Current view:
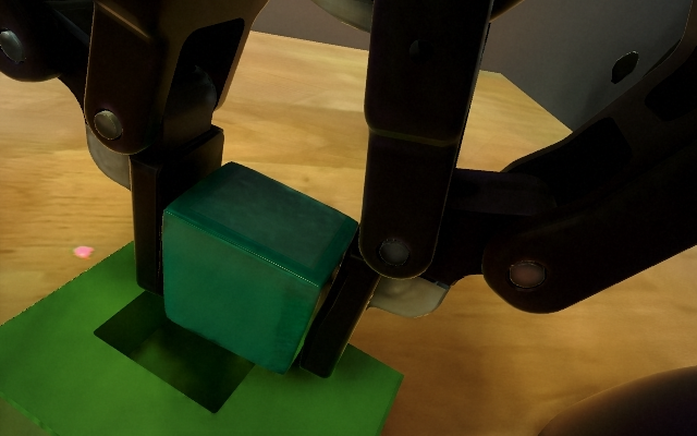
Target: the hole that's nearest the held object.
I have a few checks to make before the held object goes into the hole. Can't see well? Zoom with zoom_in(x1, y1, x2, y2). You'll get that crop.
zoom_in(0, 26, 410, 436)
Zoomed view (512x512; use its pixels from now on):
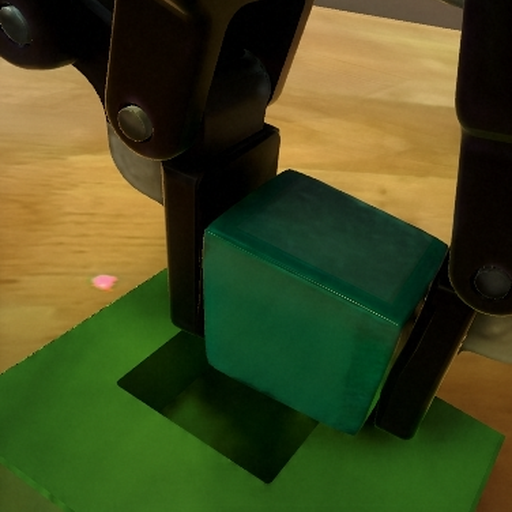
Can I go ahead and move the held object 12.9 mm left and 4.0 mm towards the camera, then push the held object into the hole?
Not yet. Swing the held object's tail end 3° left, pivoting on its leading end. Roll it 6° clockwise, as seen from its tail end. Then make that move, and slide it straight in.
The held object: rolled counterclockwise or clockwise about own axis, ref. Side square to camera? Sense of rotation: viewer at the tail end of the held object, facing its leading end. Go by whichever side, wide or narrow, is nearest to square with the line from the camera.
Clockwise
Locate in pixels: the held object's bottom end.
[312, 356]
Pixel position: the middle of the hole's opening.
[242, 379]
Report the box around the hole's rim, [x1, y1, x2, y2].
[113, 298, 355, 486]
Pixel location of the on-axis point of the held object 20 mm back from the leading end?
[327, 289]
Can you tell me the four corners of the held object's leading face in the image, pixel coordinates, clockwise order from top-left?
[276, 284], [406, 349], [355, 444], [200, 364]
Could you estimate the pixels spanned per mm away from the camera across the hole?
4.4
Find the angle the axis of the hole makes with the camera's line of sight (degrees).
35°
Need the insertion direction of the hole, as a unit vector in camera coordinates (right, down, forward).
[-0.24, 0.75, 0.61]
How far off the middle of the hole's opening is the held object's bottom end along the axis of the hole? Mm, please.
2.6 mm
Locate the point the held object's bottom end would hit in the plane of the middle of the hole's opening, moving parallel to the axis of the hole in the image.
[310, 363]
